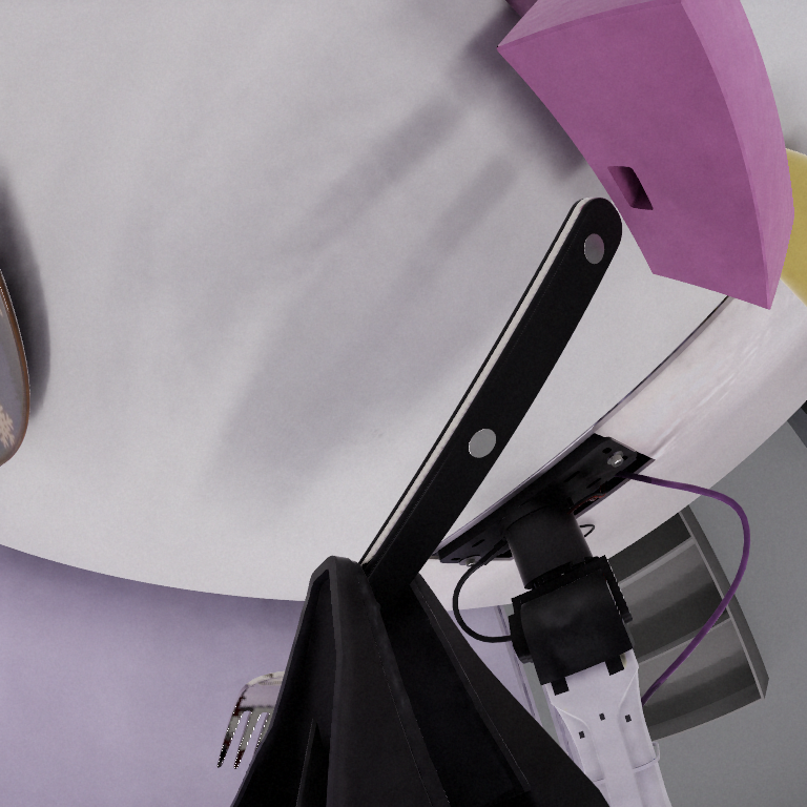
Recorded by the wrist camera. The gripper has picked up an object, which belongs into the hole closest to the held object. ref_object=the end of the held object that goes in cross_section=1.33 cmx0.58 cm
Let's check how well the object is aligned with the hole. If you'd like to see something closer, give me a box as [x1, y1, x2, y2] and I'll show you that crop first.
[460, 30, 760, 330]
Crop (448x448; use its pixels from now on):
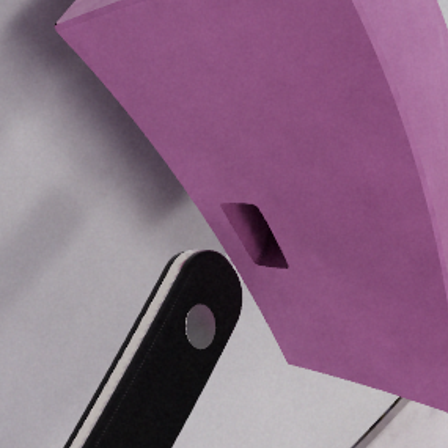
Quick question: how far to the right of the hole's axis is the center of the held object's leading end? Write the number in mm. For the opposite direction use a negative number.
-3.3
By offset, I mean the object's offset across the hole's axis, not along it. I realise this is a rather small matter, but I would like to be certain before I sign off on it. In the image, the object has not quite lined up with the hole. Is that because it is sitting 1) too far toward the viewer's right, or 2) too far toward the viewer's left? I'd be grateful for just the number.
2
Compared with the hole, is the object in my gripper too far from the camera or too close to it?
It's too close to the camera.
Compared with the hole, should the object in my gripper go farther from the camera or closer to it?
It should go farther from the camera.
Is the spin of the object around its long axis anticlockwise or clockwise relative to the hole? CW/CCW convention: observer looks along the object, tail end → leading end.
anticlockwise
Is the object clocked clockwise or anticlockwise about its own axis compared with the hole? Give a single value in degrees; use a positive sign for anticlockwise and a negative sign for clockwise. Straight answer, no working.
7
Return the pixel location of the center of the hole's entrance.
(255, 236)
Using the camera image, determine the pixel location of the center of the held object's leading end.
(219, 261)
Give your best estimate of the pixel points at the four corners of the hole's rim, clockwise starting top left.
(217, 202), (256, 203), (291, 269), (254, 265)
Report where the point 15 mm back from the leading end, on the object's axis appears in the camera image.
(178, 339)
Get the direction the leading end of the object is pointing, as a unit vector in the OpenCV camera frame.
[0.51, -0.85, -0.14]
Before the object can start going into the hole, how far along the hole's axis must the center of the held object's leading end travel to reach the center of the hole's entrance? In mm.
10.1 mm
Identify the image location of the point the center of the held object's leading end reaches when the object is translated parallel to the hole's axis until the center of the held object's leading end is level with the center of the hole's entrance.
(242, 215)
